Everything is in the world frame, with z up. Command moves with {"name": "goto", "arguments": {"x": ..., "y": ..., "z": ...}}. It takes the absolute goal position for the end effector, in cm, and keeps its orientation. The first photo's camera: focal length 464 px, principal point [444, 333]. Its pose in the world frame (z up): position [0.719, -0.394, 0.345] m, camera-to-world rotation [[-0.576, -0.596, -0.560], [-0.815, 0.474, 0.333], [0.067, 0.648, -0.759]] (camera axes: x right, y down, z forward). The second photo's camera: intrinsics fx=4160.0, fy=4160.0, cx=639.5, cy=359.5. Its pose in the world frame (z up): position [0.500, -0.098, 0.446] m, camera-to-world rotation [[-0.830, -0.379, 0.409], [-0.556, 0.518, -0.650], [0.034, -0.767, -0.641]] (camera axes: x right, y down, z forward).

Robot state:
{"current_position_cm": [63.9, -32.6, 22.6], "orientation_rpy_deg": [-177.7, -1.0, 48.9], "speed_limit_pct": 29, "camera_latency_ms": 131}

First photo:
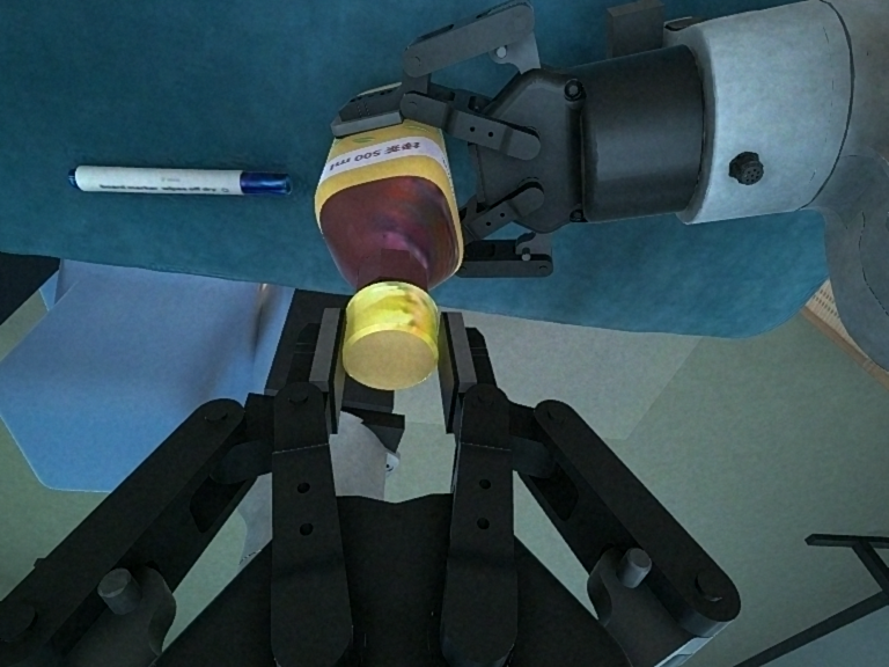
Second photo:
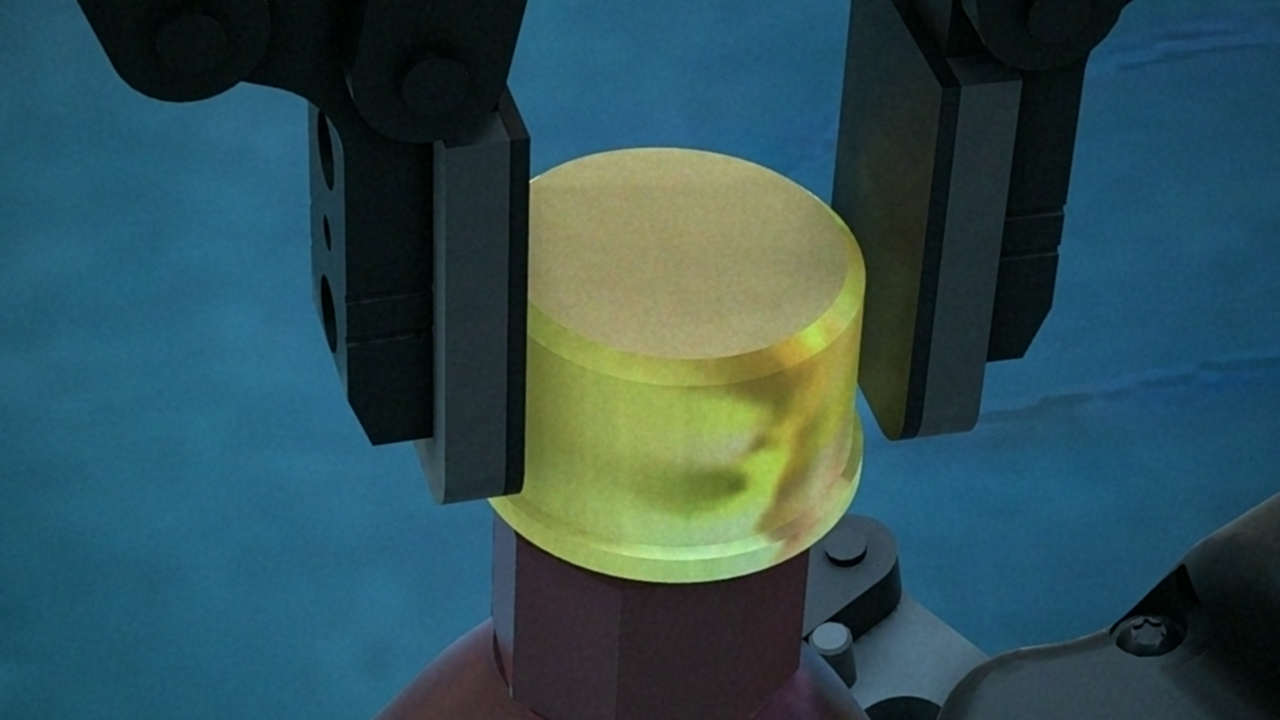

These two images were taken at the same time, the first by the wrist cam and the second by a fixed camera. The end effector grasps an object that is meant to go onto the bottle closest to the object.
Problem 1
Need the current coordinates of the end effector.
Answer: [63.9, -32.6, 22.6]
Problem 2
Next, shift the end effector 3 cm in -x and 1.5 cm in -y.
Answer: {"name": "goto", "arguments": {"x": 60.9, "y": -34.1, "z": 22.6}}
